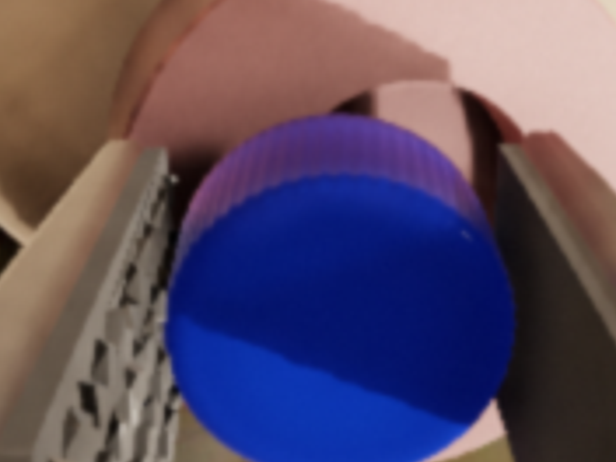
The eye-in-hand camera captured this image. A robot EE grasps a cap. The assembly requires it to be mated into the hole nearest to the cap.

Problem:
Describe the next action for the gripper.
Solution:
Swing the cap's tail end 11 degrees to the right and 4 degrees toward the top of the picture, pivoting on its leading end. Move the cap 9.9 mm to the right and 1.0 mm toward the top of the picture. Then push it straight in.
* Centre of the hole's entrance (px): [411, 226]
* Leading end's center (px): [335, 262]
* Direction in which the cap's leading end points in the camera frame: [0.03, -0.47, 0.88]
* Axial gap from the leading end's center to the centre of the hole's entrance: 6.3 mm
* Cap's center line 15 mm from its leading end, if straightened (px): [374, 326]
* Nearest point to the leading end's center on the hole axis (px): [429, 246]
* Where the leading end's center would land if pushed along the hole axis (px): [321, 240]
